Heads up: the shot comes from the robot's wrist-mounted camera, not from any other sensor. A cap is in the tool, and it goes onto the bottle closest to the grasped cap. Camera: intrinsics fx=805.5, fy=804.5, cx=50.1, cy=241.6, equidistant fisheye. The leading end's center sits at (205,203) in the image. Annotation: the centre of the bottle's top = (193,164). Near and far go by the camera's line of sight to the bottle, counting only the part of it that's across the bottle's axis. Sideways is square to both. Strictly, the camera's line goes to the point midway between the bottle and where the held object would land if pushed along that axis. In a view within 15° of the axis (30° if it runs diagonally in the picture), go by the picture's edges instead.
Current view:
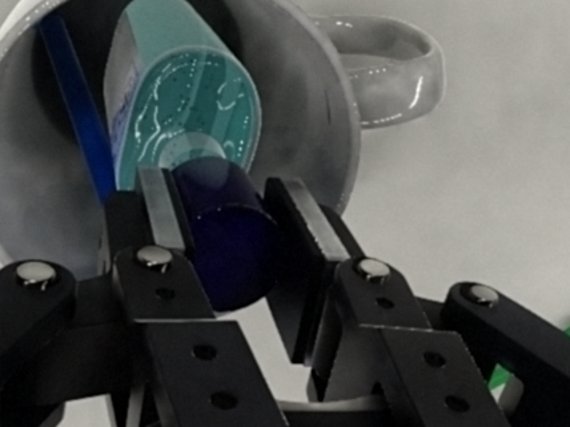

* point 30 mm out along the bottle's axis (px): (214,222)
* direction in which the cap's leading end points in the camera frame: [0.01, -0.46, 0.89]
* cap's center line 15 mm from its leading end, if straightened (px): (216,235)
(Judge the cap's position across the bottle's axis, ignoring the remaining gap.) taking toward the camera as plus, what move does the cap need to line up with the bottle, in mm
+4.1 mm
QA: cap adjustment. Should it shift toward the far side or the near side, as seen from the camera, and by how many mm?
Near side, 4.1 mm
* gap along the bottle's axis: 12.5 mm
